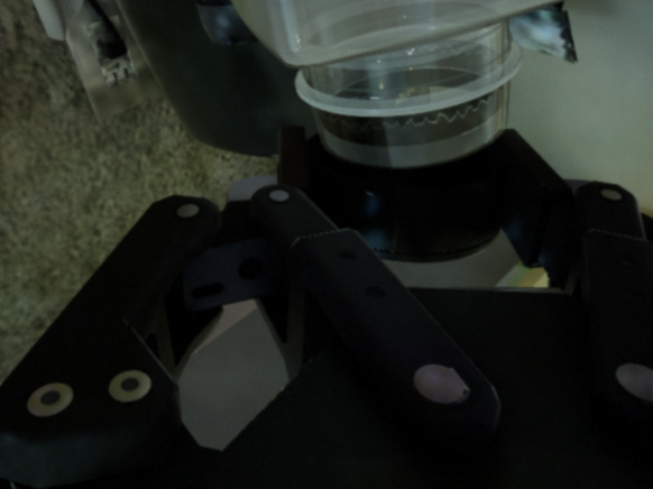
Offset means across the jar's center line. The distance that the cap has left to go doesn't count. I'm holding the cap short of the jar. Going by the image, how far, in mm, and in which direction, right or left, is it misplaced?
3 mm, left
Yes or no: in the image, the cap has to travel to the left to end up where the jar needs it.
No
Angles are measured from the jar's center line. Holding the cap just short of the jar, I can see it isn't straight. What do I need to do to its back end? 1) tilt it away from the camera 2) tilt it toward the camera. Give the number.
1
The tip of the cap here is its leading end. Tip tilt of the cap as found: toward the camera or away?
As found, the tip is tilted 10° away from the camera.
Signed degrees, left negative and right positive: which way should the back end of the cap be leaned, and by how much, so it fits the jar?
+11°
